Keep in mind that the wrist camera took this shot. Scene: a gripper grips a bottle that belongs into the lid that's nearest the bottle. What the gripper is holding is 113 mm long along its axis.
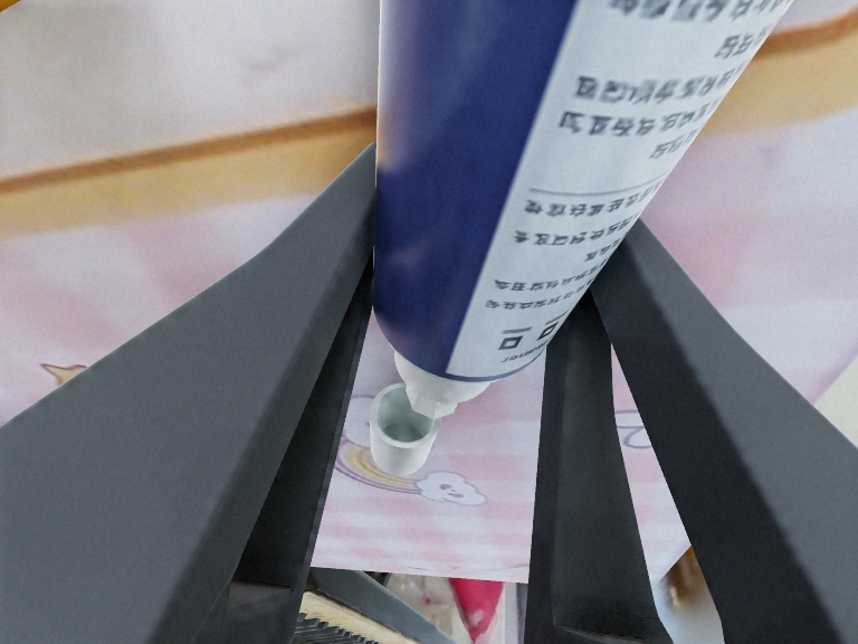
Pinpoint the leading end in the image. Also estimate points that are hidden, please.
(433, 392)
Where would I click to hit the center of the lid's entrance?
(405, 413)
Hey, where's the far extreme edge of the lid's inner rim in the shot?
(411, 387)
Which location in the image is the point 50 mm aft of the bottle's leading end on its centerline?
(473, 273)
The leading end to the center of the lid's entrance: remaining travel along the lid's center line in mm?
6.5 mm
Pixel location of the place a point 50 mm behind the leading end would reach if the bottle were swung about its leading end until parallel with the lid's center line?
(471, 245)
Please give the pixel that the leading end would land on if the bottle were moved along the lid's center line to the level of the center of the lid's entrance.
(430, 404)
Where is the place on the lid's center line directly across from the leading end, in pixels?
(407, 401)
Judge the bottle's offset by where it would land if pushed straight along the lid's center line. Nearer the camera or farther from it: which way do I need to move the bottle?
Nearer the camera.
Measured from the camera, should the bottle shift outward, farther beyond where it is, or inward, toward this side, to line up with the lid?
Inward
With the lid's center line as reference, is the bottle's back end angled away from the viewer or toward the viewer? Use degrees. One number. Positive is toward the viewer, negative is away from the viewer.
6.6
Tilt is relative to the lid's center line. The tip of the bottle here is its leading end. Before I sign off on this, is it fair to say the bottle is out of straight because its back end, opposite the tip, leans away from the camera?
No
